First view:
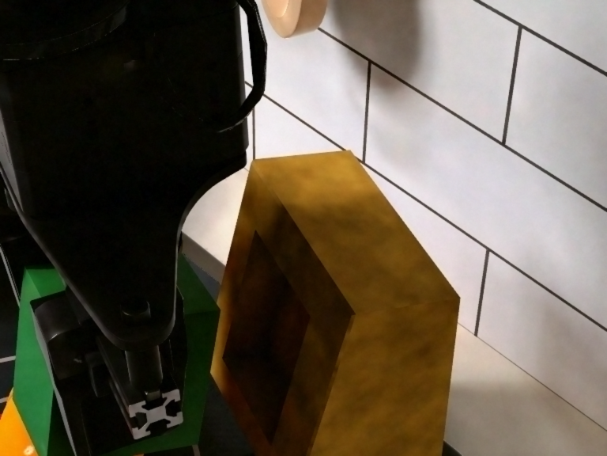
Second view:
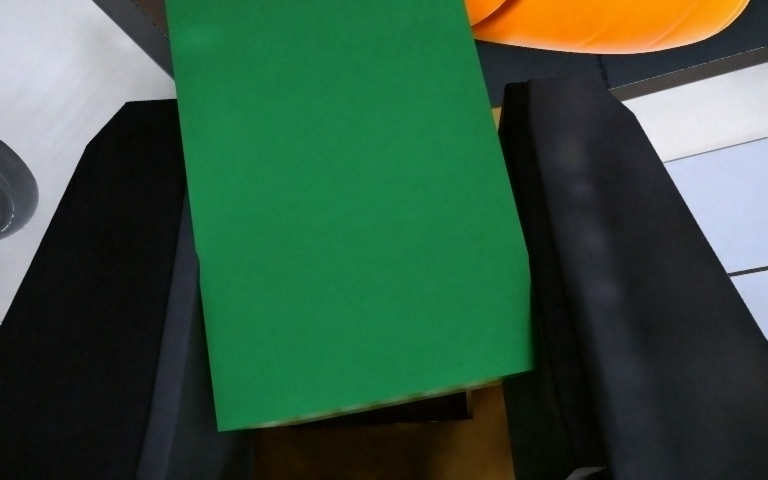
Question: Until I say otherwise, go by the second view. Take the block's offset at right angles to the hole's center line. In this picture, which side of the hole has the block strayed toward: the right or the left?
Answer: It has strayed toward the right.
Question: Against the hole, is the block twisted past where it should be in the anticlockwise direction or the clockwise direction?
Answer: anticlockwise
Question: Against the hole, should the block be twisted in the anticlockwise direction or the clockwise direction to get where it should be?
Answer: clockwise
